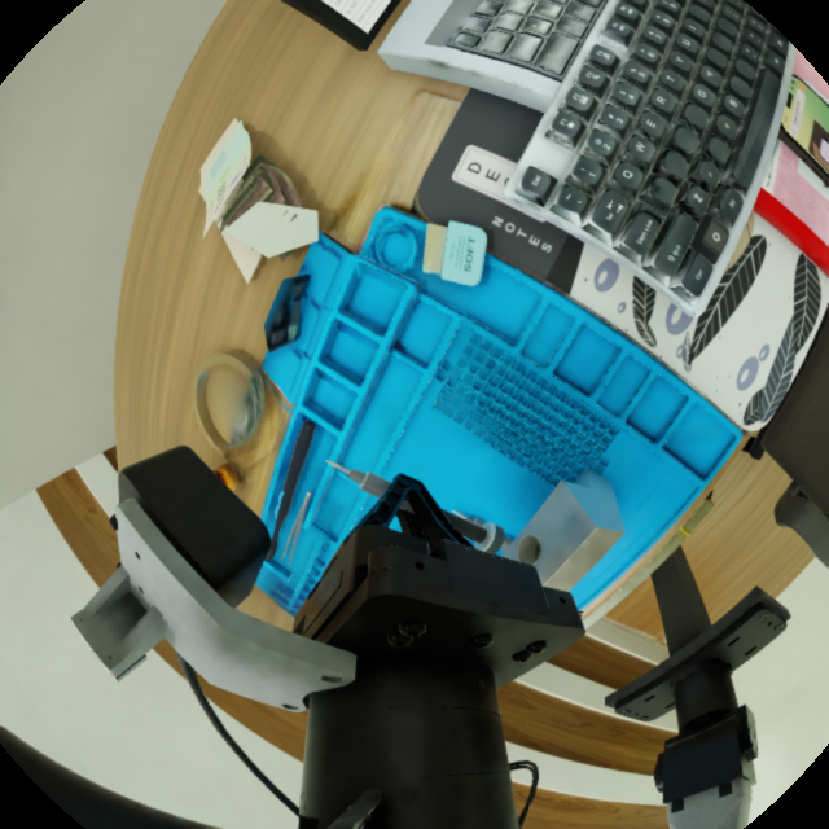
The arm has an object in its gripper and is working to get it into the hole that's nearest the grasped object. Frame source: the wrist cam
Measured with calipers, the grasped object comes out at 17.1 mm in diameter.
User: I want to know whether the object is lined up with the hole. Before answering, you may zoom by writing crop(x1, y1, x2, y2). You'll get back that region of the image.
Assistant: crop(420, 450, 590, 620)
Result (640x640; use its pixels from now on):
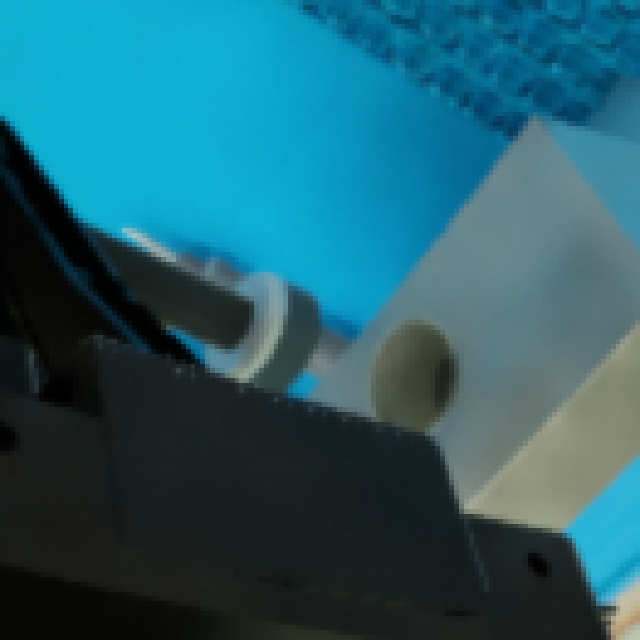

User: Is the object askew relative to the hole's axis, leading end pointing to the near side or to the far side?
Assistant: near side

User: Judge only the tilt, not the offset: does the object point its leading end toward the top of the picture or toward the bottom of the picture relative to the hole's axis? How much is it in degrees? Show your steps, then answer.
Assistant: Leading end at (288, 347)
20 mm back along its center line: (171, 295)
If it were straight, that would be at (173, 331)
The difference has a component of 35.3 px toward the top of the picture
At about 7.26 px/mm, that's 35.3 / 7.26 = 4.9 mm
Its tail end leans asin(4.9 / 20) = 14° that way, so its leading end points toward the bottom of the picture
Answer: down, 14°

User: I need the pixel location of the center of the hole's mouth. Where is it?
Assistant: (411, 379)

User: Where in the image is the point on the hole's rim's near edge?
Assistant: (453, 383)

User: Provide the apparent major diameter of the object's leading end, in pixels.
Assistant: 120 px

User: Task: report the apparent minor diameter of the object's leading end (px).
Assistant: 56 px

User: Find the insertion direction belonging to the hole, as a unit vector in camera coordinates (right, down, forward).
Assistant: [0.88, 0.29, 0.37]

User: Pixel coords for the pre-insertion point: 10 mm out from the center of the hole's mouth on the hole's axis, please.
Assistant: (365, 374)

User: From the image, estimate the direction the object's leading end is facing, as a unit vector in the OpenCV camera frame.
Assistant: [0.87, 0.47, 0.14]

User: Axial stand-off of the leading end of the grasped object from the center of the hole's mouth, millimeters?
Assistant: 29.3 mm

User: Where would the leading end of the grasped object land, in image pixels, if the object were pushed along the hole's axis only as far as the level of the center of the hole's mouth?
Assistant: (432, 364)
